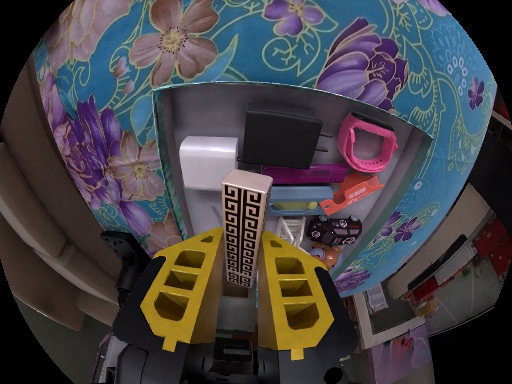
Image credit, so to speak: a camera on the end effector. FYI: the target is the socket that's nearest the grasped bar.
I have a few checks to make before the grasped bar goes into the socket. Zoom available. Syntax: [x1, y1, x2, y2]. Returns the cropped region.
[210, 210, 310, 310]
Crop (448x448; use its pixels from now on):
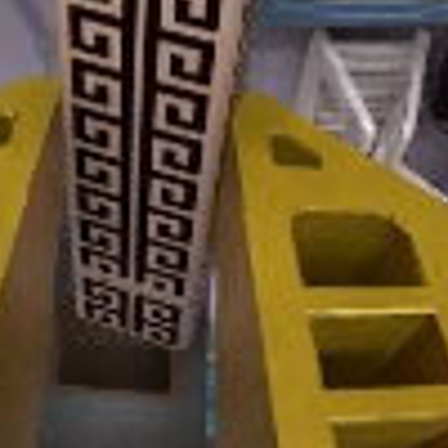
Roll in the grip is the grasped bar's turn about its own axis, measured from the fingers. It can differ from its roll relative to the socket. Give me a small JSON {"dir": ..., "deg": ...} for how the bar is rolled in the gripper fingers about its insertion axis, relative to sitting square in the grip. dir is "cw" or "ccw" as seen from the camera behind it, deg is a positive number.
{"dir": "cw", "deg": 16}
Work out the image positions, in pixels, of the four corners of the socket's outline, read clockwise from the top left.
[55, 300], [178, 311], [173, 394], [43, 382]
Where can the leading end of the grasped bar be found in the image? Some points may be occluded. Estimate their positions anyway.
[142, 305]
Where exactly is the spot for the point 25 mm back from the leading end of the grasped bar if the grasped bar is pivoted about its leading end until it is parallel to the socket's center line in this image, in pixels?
[146, 233]
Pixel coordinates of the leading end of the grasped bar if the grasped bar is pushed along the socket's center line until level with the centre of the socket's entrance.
[141, 329]
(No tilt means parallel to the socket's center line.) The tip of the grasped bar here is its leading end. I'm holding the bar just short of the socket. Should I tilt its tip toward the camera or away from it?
Away from the camera.
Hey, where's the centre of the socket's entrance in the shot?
[112, 347]
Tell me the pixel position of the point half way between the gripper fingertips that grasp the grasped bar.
[145, 109]
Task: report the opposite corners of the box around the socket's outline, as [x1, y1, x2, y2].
[43, 300, 178, 394]
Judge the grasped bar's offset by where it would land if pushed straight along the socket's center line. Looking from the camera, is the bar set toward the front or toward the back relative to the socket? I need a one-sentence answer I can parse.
It is set toward the back.
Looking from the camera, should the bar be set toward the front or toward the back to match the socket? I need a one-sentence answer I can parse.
It should be set toward the front.
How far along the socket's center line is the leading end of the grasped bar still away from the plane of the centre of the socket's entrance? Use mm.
11.4 mm
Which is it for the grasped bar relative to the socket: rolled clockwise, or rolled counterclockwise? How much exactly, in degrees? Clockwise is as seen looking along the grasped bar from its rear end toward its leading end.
15 degrees clockwise
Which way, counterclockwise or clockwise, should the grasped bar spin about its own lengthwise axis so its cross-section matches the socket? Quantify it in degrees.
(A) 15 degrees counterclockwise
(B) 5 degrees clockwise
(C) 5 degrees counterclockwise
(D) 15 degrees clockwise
A
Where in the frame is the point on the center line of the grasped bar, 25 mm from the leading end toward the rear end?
[146, 219]
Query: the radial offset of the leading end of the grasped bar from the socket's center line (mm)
5.8
